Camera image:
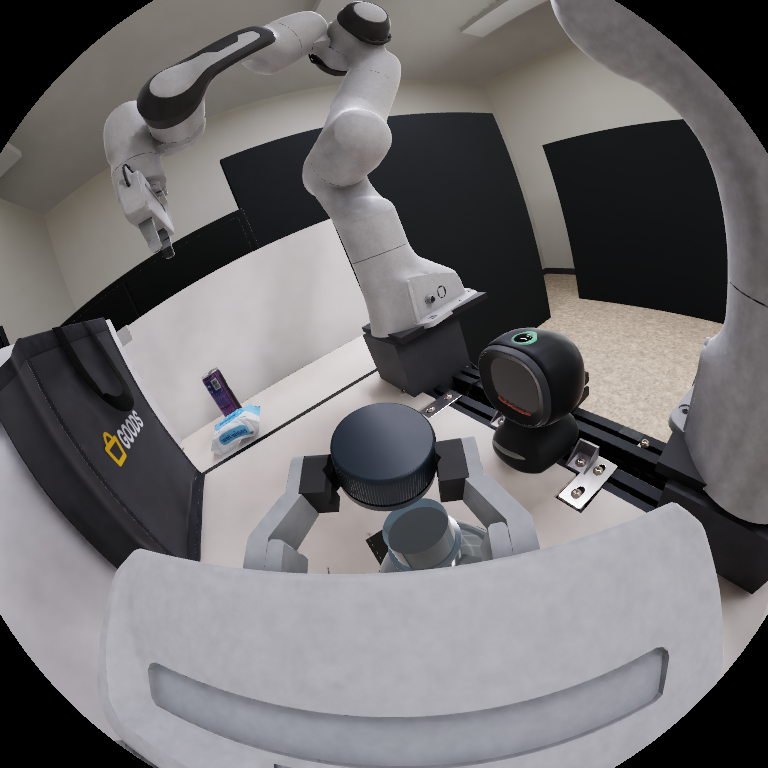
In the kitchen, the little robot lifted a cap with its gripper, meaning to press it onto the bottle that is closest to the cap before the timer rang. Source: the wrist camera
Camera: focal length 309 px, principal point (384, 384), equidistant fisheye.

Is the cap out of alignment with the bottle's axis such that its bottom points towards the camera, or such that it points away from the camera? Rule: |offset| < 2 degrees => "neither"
Away

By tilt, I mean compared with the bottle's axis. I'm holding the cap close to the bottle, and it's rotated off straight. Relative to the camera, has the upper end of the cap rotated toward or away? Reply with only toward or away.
toward

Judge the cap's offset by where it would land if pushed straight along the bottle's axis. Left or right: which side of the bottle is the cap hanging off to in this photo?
right

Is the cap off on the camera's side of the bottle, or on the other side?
the other side

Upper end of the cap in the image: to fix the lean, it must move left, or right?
left
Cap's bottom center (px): (386, 468)
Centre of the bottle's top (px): (414, 524)
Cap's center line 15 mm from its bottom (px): (383, 444)
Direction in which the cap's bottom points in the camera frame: [0.09, 0.78, 0.62]
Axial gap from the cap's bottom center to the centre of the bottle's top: 39 mm
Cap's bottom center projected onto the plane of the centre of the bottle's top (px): (414, 521)
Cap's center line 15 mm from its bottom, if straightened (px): (372, 441)
